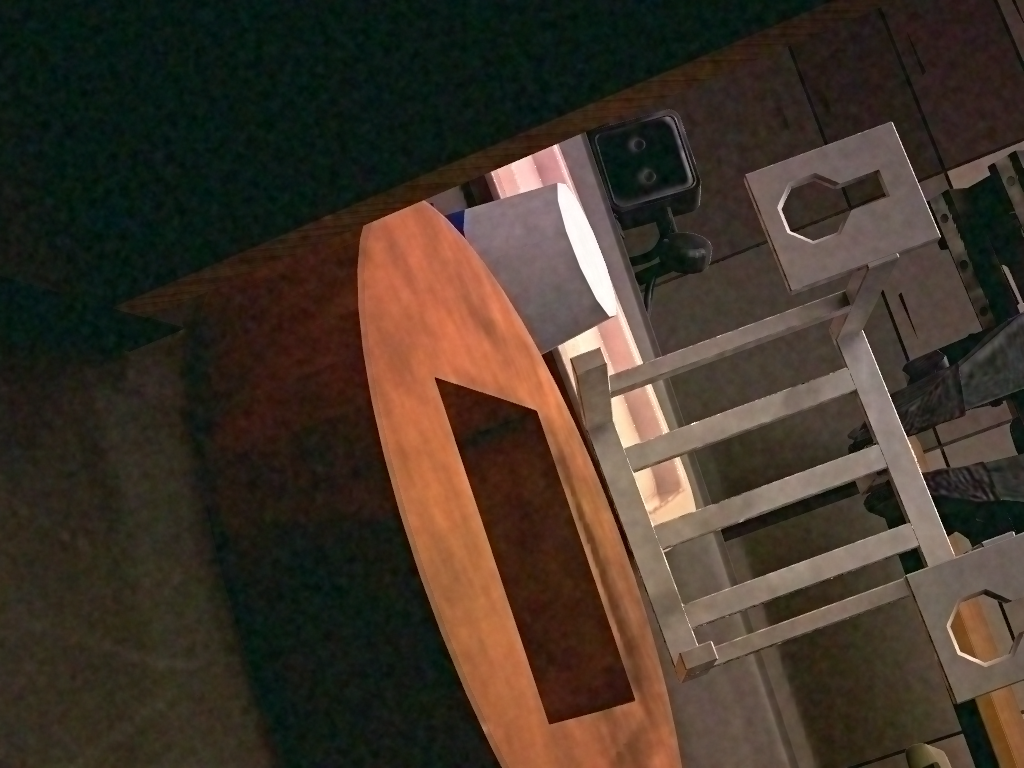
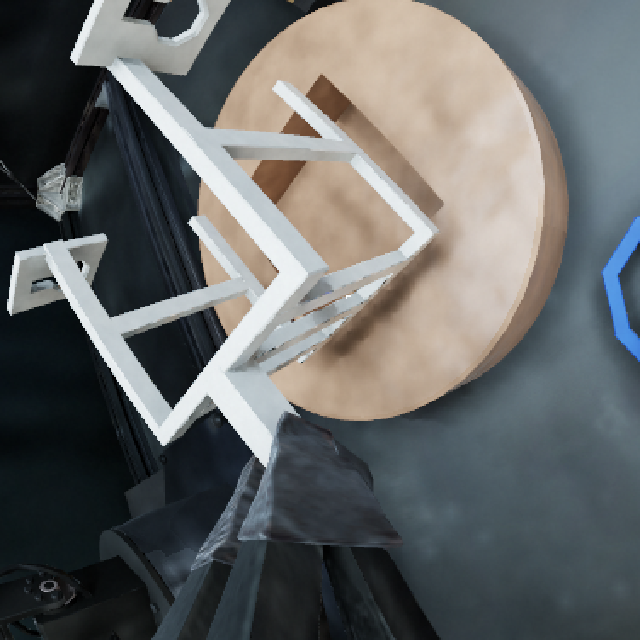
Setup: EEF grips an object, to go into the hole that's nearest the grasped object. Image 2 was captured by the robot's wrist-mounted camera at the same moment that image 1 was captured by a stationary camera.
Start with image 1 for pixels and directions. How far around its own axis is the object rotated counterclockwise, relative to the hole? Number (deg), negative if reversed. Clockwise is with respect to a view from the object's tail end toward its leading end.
-1
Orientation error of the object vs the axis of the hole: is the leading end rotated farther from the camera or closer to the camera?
Closer
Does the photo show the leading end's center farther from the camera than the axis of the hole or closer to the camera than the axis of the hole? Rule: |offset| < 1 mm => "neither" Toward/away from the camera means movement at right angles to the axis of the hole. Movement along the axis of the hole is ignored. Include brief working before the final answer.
Image 1: leading end at (628, 532), hole at (542, 550)
Image 2: leading end at (300, 223), hole at (319, 201)
Let g be the gap along the axis, d the offset away from image 1's camera, and s the offset downward in image 1
s ≈ 2.6 mm
In image 1 it looks 19.3 mm out along the axis: 0.97 g + 0.25 d = 19.3
In image 2 it looks 5.2 mm out along the axis: 0.68 g - 0.63 d + 0.38 s = 5.2
Solving: g = 16.9 mm, d = 11.6 mm
So: Farther
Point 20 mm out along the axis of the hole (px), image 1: (626, 519)
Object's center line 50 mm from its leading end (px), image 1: (840, 455)
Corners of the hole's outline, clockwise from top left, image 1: (434, 376), (536, 410), (636, 701), (549, 725)
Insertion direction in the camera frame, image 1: [-0.91, 0.35, 0.23]
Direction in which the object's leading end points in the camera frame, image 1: [-0.94, 0.34, 0.00]
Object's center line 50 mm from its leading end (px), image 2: (193, 243)
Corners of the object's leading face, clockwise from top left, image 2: (290, 82), (441, 231), (310, 358), (200, 221)
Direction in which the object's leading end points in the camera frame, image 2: [0.54, -0.30, 0.79]
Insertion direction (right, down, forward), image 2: [0.68, -0.13, 0.72]
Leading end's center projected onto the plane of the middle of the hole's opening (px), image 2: (333, 225)
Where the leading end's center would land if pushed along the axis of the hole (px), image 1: (558, 557)
